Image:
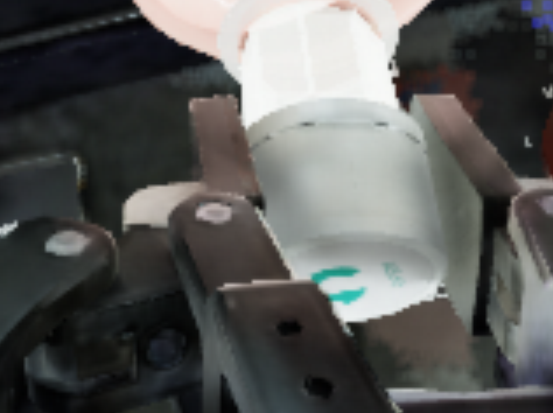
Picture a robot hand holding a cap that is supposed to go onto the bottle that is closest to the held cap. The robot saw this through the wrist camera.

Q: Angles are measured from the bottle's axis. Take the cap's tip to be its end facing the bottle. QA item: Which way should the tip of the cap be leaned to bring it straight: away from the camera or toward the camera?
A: The tip should be leaned 4° away from the camera.

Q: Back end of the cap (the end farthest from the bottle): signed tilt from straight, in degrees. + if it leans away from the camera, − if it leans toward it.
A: 4°

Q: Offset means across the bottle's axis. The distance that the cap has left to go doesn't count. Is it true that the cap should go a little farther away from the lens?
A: Yes

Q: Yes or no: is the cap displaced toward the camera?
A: Yes
